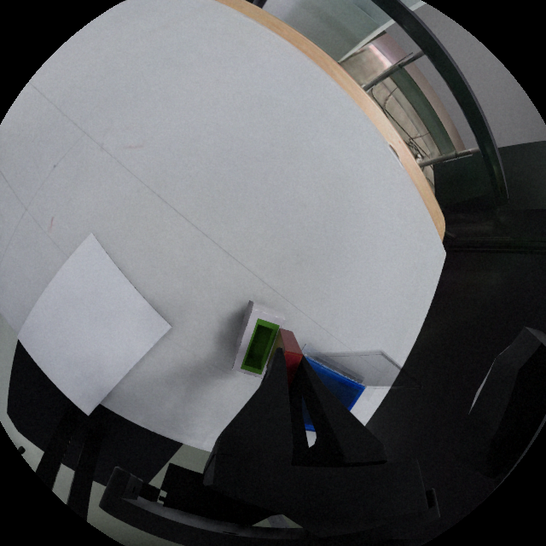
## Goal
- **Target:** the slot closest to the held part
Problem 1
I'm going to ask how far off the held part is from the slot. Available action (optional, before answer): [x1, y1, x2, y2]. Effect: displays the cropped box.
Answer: [210, 300, 330, 420]
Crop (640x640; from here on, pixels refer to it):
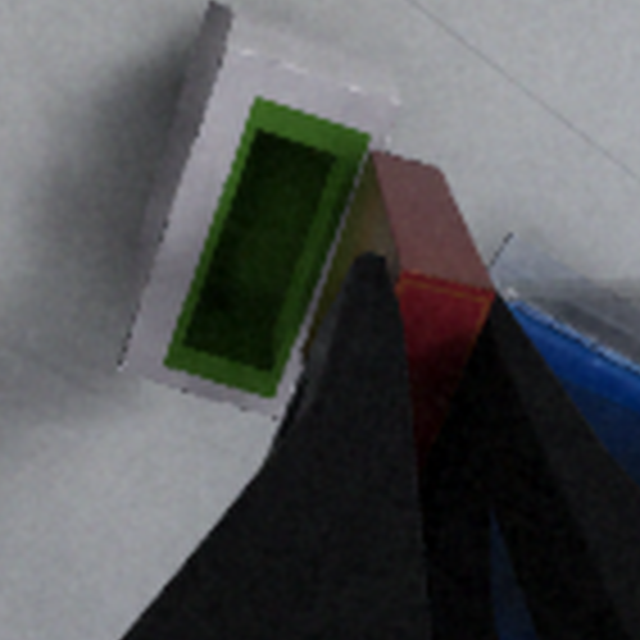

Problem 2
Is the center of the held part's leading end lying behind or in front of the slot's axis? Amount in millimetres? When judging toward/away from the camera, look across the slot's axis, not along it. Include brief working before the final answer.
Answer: Leading end at (369, 259), slot at (264, 255)
Gap along the axis ≈ 4.7 mm
Pushed straight in, it lands at (367, 247)
Its miss has a component of 2.6 px toward the viewer
Scale that way ≈ 6.47 px/mm
Offset = 2.6 / 6.47 = 0.4 mm
=> In front, 0.4 mm

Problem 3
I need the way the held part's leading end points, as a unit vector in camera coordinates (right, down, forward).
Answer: [-0.05, -0.04, 1.00]

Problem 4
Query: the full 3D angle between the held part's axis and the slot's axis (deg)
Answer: 1 degree
